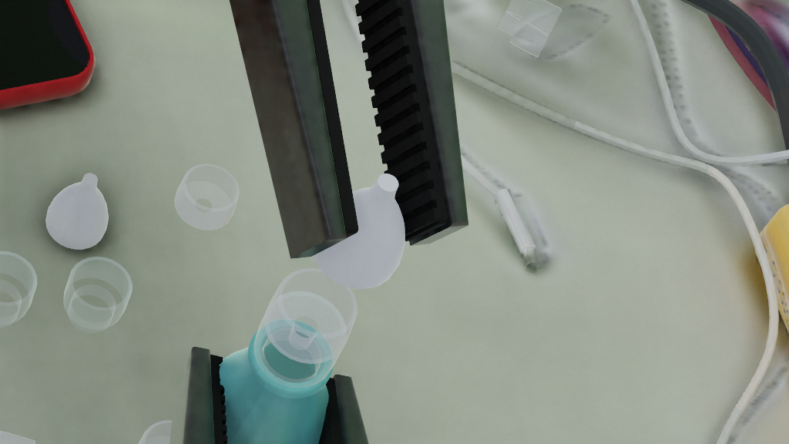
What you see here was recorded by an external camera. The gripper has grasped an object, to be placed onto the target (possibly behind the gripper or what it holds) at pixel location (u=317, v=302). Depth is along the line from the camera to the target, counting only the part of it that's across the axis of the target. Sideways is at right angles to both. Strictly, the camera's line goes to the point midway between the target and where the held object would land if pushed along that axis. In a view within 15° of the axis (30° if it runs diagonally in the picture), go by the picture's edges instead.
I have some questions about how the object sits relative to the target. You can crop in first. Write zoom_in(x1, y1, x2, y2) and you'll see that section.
zoom_in(120, 64, 500, 444)
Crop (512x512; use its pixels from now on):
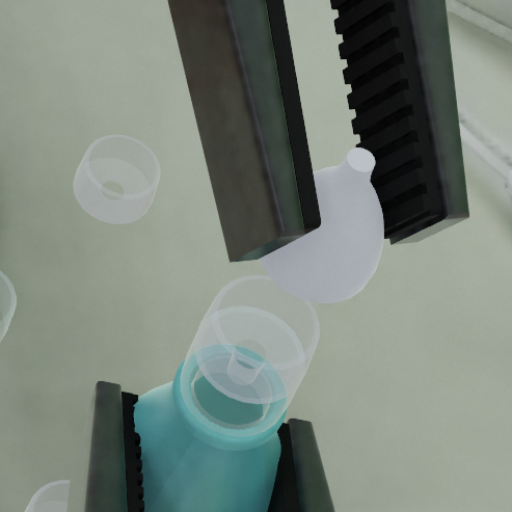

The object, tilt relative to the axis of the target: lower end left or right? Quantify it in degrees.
right, 0.6°

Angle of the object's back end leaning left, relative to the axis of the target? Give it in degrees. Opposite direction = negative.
0.6

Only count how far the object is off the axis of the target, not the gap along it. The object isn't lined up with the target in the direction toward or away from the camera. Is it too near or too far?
Too near

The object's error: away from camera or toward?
Toward the camera.
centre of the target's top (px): [266, 320]
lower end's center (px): [315, 252]
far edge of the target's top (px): [287, 280]
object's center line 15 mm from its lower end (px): [340, 200]
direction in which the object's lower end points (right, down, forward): [-0.28, 0.56, 0.78]
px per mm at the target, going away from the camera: 4.7
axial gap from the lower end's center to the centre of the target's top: 32.8 mm
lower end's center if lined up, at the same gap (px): [320, 214]
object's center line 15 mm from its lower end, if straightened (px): [341, 200]
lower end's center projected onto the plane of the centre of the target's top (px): [261, 358]
